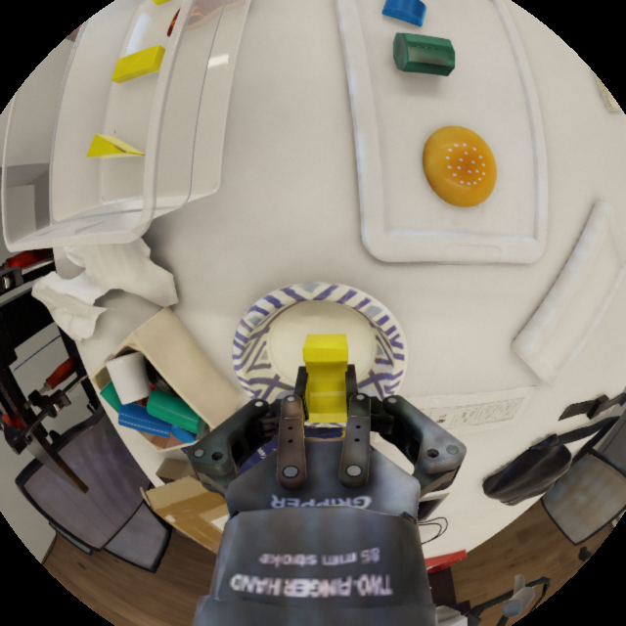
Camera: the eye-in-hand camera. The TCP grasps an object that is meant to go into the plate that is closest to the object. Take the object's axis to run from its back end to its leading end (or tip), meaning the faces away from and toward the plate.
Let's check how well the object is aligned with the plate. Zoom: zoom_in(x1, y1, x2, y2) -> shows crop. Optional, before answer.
zoom_in(230, 200, 510, 480)
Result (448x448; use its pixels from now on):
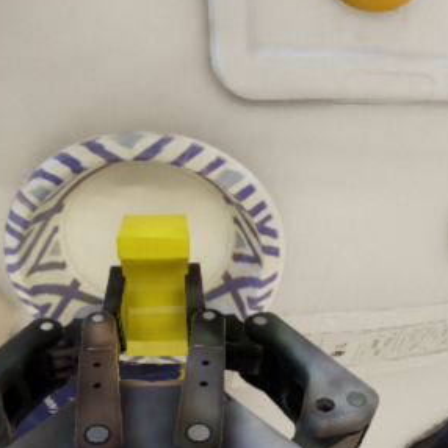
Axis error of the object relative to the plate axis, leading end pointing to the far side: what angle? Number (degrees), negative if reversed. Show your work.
If it were straight, the object would be seen about 36° from end-on
It's seen about 26° from end-on
Its back end leans 36 - 26 = 10° to the near side, so its leading end points to the far side
So: 10
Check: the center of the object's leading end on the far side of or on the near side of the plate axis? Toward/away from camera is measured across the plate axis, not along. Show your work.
Leading end at (156, 272), plate at (142, 276)
Gap along the axis ≈ 10.5 mm
Pushed straight in, it lands at (157, 260)
Its miss has a component of 16.6 px to the near side
Scale that way ≈ 1.56 px/mm
Offset = 16.6 / 1.56 = 10.6 mm
So: Near side
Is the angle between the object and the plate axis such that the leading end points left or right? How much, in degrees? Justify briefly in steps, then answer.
Leading end at (156, 272)
20 mm back along its center line: (155, 291)
If it were straight, that would be at (156, 298)
The difference has a component of 1.0 px left
At about 2.26 px/mm, that's 1.0 / 2.26 = 0.4 mm
Its back end leans asin(0.4 / 20) = 1° that way, so its leading end points right
So: 1 degree right
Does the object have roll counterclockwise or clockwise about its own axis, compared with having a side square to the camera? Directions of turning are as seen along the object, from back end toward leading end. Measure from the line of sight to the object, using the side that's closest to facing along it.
Counterclockwise
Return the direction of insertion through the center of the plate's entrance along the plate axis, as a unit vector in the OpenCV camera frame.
[0.06, -0.40, 0.91]
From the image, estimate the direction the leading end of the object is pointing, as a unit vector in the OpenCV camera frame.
[0.08, -0.23, 0.97]
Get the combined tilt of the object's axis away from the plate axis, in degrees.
10
